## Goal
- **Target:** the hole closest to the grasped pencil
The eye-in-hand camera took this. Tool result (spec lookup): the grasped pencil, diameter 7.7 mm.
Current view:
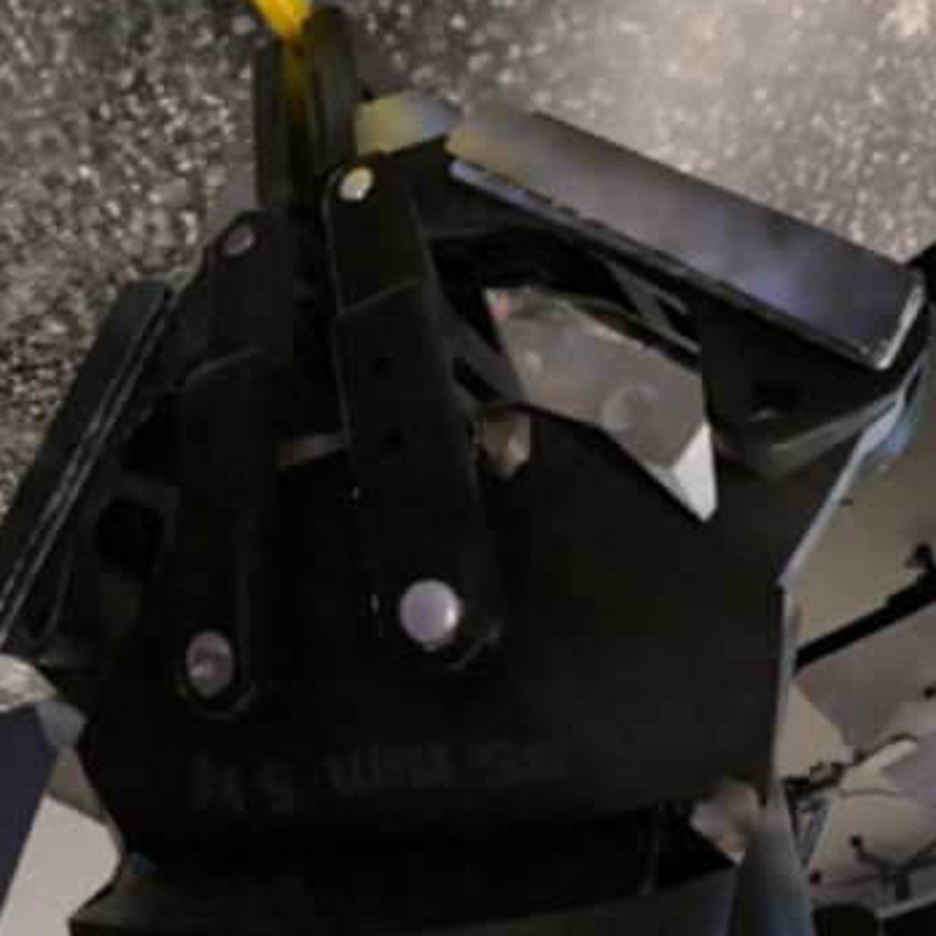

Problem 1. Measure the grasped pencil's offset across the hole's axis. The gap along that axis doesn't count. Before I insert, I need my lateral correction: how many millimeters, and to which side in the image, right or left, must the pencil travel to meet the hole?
4 mm, left

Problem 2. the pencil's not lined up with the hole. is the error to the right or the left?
to the right

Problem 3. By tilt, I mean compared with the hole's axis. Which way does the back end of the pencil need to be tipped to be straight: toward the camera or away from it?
The back end needs to be tipped away from the camera.

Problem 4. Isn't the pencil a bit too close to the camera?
No

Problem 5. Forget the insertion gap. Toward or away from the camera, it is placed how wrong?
Too far away from the camera

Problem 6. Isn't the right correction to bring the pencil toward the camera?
Yes
